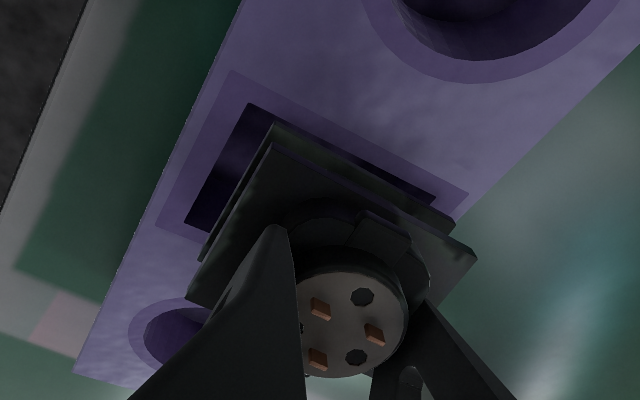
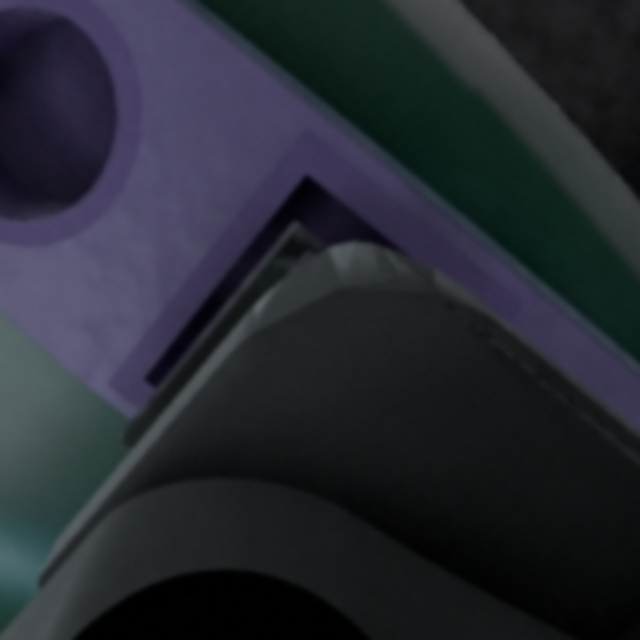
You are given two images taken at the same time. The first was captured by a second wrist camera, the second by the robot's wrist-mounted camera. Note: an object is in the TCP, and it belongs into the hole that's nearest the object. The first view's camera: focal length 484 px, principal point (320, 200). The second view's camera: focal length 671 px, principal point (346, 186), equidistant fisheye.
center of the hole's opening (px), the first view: (306, 210)
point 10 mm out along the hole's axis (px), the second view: (303, 372)
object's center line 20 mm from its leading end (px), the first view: (331, 280)
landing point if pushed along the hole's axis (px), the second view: (295, 374)
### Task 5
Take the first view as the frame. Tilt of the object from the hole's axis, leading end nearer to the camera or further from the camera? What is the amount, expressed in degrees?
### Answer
further, 14 degrees
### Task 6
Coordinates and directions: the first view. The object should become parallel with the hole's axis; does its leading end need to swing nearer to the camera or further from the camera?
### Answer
nearer
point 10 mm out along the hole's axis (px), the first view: (304, 235)
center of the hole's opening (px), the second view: (307, 351)
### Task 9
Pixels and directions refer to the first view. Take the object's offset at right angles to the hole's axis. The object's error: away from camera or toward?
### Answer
Away from the camera.
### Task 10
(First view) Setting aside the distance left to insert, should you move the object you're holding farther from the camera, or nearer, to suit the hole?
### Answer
Nearer
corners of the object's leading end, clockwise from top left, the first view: (274, 119), (452, 217), (365, 328), (198, 252)
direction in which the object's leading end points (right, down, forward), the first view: [-0.05, -0.43, 0.90]
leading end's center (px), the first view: (325, 235)
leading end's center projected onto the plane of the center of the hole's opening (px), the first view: (325, 215)
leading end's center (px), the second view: (291, 391)
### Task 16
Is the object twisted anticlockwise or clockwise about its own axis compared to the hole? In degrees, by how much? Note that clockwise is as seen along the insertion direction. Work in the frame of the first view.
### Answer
clockwise, 1 degree
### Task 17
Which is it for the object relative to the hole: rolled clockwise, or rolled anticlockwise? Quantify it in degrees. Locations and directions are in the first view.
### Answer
clockwise, 1 degree
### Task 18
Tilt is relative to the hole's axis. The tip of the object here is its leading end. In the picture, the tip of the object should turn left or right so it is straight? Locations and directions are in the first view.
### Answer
right
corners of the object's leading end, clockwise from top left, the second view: (294, 219), (460, 343), (291, 523), (121, 431)
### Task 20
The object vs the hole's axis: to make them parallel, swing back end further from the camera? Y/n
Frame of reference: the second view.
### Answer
no
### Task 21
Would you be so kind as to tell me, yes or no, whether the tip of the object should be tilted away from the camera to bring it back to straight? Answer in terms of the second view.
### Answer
Yes
